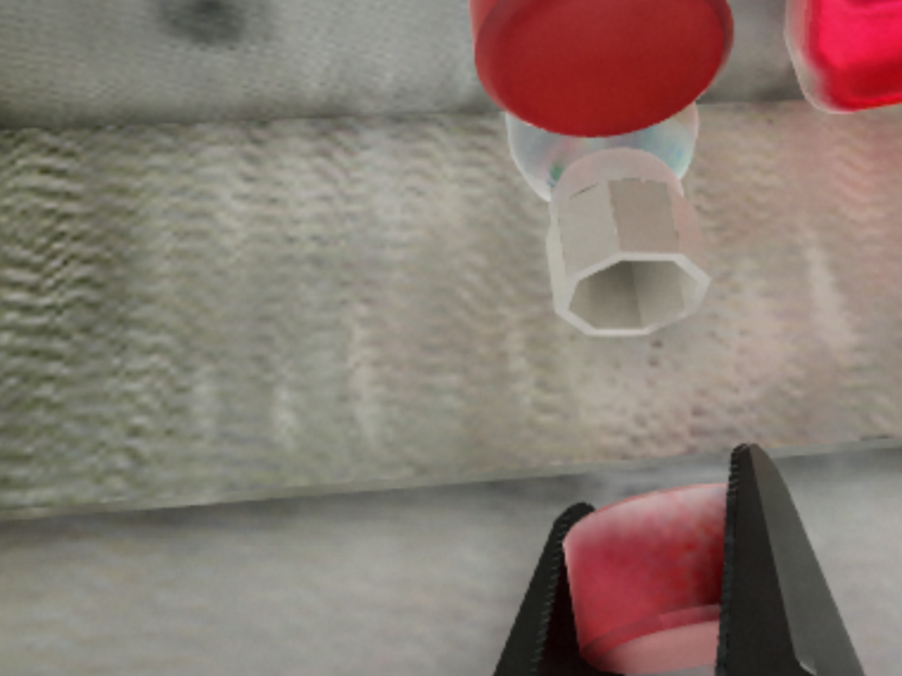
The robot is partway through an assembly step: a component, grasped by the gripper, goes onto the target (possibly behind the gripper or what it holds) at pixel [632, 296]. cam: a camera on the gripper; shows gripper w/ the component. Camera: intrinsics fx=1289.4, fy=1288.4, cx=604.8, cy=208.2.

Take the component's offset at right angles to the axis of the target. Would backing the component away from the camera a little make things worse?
Yes
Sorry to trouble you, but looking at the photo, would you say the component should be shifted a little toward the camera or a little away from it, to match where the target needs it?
toward
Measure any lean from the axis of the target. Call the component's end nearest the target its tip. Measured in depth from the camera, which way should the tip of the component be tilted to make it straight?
Away from the camera
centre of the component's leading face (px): (670, 521)
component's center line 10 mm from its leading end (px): (688, 616)
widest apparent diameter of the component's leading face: 217 px
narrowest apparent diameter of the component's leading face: 64 px
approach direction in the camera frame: [-0.13, -0.79, 0.59]
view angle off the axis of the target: 57.6 deg
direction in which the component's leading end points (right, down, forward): [-0.16, -0.85, 0.51]
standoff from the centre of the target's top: 24.2 mm
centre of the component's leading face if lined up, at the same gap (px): (667, 495)
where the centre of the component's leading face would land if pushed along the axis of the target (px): (636, 326)
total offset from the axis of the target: 6.6 mm
